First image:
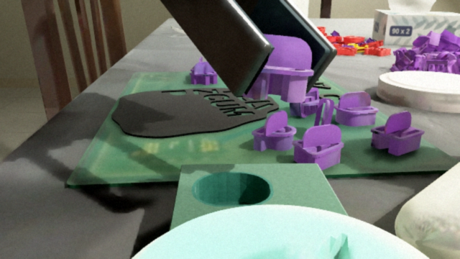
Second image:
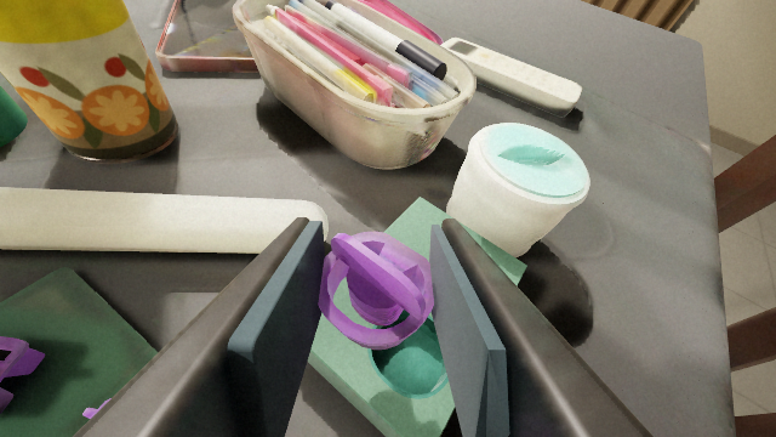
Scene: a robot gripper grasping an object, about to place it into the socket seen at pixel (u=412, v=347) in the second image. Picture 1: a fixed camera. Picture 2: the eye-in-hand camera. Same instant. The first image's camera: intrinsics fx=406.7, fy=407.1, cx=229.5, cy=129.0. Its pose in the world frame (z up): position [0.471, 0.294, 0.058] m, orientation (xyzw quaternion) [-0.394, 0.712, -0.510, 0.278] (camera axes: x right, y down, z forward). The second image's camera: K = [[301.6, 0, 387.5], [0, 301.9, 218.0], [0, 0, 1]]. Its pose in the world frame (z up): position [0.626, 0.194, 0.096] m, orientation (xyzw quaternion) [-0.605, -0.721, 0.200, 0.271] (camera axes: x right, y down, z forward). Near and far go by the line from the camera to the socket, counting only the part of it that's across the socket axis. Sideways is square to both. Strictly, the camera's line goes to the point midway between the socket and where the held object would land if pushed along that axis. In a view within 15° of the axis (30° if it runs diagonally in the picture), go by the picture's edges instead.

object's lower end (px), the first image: (271, 96)
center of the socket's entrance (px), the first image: (232, 188)
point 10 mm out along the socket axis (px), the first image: (233, 164)
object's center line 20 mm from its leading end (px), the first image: (277, 43)
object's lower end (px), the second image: (376, 299)
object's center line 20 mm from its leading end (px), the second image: (375, 263)
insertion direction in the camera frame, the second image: [-0.15, 0.62, 0.77]
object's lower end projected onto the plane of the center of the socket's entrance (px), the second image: (365, 339)
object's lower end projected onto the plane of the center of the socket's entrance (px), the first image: (268, 177)
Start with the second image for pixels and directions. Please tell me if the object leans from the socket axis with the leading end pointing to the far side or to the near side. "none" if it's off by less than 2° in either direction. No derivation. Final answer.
far side
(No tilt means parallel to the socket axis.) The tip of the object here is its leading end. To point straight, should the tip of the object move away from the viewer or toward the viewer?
toward
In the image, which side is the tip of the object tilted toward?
Right
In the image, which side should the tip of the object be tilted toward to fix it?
Left
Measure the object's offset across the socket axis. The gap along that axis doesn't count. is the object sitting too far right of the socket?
no
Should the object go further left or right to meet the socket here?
right
